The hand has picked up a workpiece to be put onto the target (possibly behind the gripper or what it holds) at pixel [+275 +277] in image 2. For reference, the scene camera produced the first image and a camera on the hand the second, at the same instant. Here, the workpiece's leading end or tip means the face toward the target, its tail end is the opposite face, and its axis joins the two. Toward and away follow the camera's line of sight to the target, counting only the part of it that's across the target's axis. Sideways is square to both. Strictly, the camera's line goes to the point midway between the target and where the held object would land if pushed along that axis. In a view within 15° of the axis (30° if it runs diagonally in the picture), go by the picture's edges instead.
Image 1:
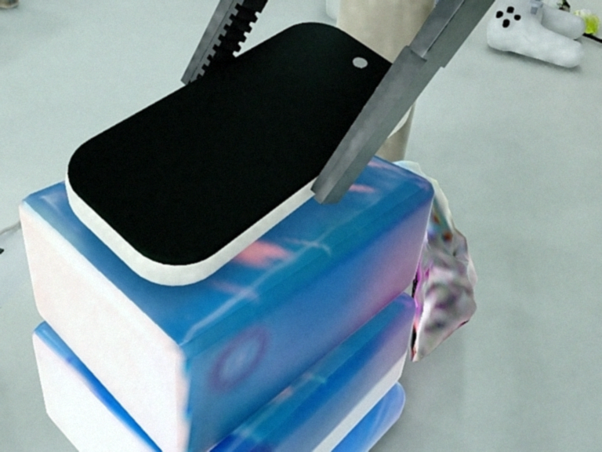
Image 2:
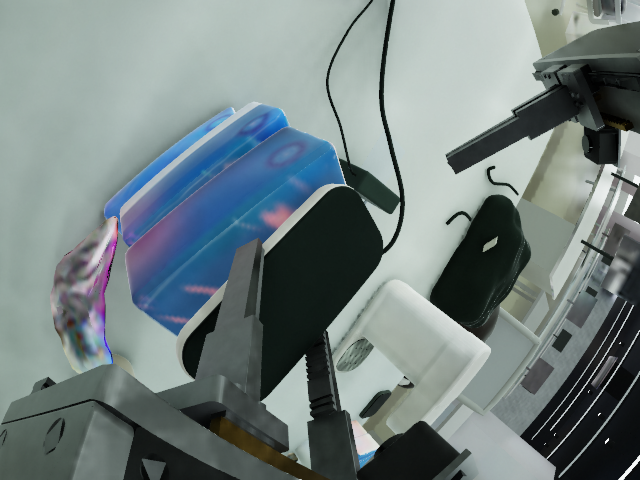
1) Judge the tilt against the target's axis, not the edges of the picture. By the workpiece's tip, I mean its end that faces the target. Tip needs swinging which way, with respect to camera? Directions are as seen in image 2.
Toward the camera.

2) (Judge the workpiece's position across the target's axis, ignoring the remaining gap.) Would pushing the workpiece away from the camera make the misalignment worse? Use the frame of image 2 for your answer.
No

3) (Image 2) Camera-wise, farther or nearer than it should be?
Nearer

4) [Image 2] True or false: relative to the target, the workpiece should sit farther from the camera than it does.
True

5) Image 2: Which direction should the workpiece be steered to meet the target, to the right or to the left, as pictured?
It should be steered to the right.

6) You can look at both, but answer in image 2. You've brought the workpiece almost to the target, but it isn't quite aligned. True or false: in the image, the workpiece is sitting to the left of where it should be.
True

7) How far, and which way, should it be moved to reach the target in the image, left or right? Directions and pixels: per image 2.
1 mm right

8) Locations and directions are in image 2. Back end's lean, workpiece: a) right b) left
a

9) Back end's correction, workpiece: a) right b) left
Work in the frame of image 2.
b
